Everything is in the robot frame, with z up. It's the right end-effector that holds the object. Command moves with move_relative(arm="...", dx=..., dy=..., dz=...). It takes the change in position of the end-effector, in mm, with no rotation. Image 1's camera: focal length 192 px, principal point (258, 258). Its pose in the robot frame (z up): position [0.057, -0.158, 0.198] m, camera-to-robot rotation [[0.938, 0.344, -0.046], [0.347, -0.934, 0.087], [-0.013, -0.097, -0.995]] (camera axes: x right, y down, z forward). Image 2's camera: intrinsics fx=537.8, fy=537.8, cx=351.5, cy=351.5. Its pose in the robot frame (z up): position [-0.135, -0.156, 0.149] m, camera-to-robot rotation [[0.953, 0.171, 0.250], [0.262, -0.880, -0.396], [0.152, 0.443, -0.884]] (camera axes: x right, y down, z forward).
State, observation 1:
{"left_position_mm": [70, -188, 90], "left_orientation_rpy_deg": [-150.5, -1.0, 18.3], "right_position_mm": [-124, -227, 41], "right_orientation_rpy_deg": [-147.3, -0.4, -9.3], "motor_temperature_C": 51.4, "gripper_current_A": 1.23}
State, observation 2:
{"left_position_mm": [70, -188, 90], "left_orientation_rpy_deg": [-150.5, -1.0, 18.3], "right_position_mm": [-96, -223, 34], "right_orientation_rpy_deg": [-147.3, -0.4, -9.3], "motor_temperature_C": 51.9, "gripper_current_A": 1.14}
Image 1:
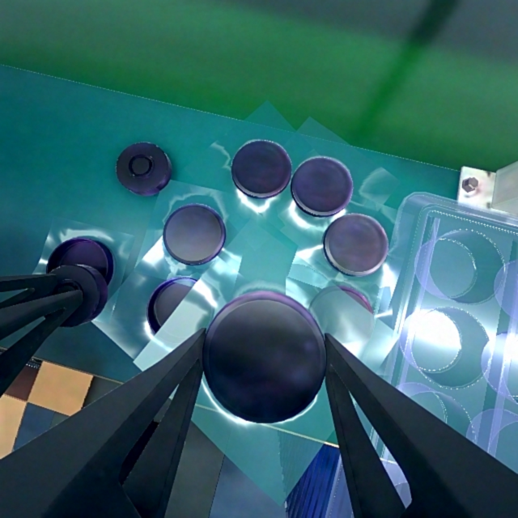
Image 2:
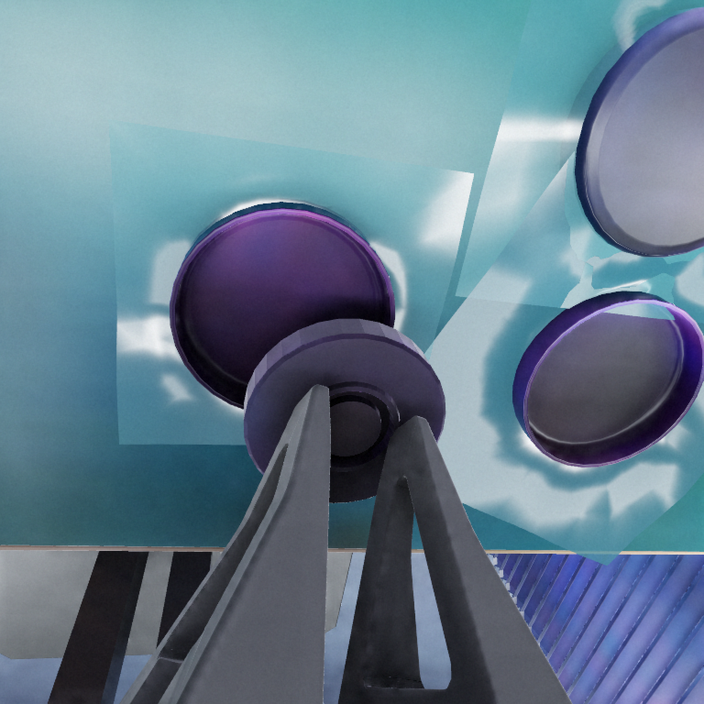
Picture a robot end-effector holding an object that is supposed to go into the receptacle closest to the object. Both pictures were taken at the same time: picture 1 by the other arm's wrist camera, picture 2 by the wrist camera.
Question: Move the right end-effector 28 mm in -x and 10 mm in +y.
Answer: move_relative(arm="right", dx=-28, dy=10, dz=0)
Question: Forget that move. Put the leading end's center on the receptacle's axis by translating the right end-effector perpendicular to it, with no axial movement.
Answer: move_relative(arm="right", dx=-20, dy=19, dz=0)
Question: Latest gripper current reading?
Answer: 1.14 A
